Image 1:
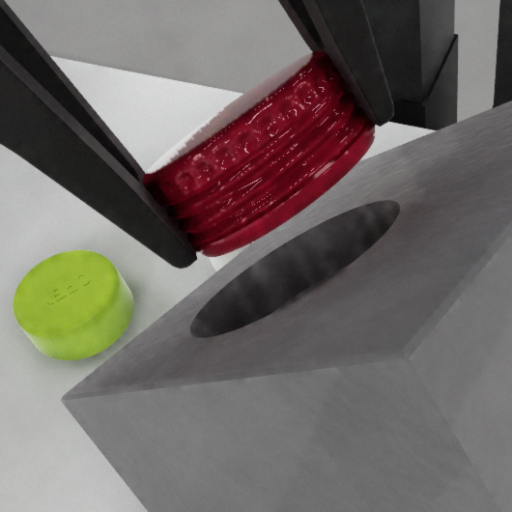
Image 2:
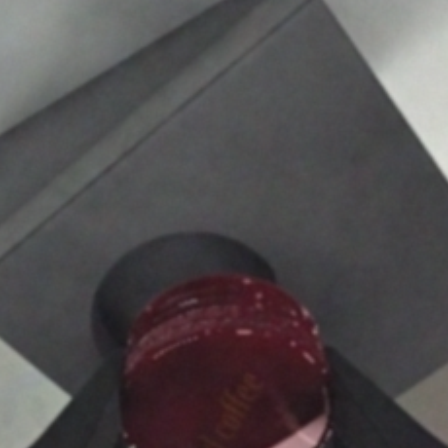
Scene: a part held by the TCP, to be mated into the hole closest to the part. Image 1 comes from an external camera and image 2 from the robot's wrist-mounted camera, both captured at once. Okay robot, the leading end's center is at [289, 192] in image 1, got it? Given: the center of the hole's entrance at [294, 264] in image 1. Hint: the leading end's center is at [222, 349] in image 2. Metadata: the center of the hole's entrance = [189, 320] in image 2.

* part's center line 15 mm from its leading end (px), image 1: [237, 121]
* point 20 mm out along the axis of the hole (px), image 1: [233, 168]
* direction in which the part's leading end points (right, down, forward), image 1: [0.54, 0.76, 0.35]
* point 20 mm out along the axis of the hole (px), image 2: [196, 384]
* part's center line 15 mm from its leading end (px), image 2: [226, 409]
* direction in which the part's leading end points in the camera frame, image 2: [0.01, -0.39, 0.92]
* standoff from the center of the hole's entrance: 0.0114 m
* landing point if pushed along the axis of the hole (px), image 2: [216, 316]
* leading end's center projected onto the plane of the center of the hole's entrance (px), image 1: [322, 246]
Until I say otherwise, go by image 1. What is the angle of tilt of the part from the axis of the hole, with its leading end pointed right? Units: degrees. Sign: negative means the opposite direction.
+5
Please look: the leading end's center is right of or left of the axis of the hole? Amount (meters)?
right, 0.0060 m
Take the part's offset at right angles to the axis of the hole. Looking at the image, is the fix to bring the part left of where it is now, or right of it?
The fix is to bring it left.
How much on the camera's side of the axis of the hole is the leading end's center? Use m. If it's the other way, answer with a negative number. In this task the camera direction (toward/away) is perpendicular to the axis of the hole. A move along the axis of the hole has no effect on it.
-0.0005
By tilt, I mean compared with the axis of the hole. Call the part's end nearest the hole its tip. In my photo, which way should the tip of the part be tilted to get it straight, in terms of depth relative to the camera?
Toward the camera
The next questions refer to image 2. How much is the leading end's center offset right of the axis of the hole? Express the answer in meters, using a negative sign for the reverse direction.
+0.0060
